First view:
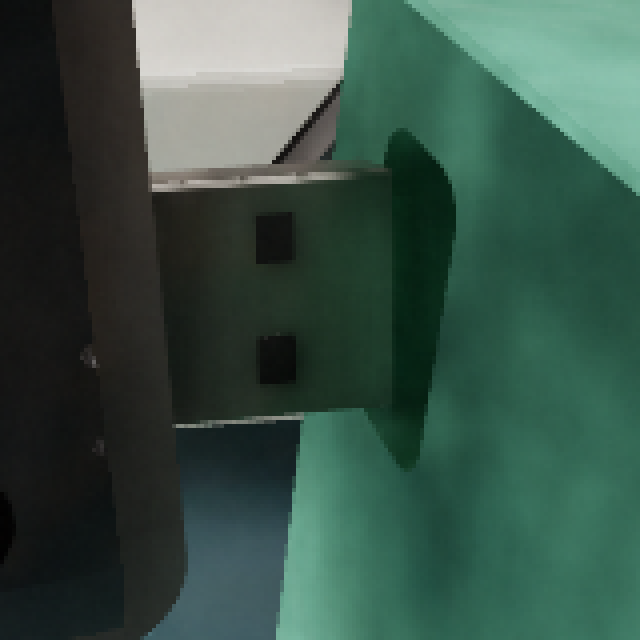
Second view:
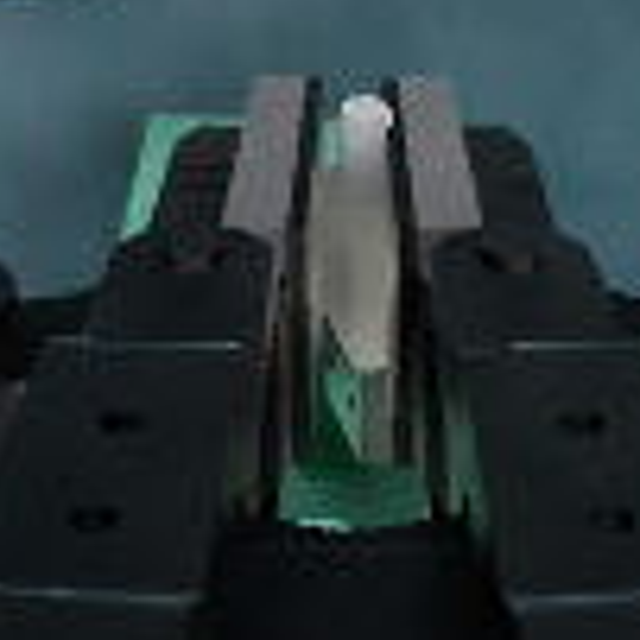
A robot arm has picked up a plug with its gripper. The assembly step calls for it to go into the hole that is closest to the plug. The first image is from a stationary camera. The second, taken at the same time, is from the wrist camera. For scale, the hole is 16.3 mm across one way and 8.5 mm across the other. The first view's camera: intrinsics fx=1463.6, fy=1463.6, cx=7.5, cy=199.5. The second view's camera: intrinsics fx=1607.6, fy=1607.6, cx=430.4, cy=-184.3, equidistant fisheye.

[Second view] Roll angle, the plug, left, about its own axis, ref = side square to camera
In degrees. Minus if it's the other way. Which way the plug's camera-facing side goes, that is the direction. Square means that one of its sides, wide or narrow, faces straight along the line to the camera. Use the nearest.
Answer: -17
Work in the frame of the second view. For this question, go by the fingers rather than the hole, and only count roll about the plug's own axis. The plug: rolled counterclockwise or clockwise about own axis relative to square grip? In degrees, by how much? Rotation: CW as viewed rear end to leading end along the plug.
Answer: 17 degrees counterclockwise
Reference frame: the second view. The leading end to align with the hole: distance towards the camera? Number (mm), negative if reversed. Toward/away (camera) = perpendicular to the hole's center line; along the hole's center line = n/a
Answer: 0.4
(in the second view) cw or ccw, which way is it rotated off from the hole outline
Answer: ccw
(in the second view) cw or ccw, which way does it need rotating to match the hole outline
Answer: cw
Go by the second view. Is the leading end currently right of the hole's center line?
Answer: Yes
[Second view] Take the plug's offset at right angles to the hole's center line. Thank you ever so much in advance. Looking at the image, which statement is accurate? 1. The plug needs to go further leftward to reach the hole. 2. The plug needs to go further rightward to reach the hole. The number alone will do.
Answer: 1
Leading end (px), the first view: (374, 280)
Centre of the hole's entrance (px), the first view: (402, 301)
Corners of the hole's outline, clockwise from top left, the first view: (390, 112), (462, 186), (413, 491), (353, 394)
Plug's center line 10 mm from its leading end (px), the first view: (181, 295)
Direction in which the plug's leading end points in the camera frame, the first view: [0.99, -0.07, 0.14]
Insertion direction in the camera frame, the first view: [0.99, -0.05, 0.13]
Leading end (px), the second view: (364, 423)
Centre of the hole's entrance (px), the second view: (335, 427)
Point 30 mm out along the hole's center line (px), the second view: (340, 178)
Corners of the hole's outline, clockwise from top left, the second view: (296, 376), (377, 378), (379, 483), (290, 481)
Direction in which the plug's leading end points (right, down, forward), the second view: [-0.02, 0.95, 0.32]
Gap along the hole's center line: 0.3 mm
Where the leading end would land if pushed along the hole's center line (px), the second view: (364, 425)
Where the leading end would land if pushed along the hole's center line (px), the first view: (380, 280)
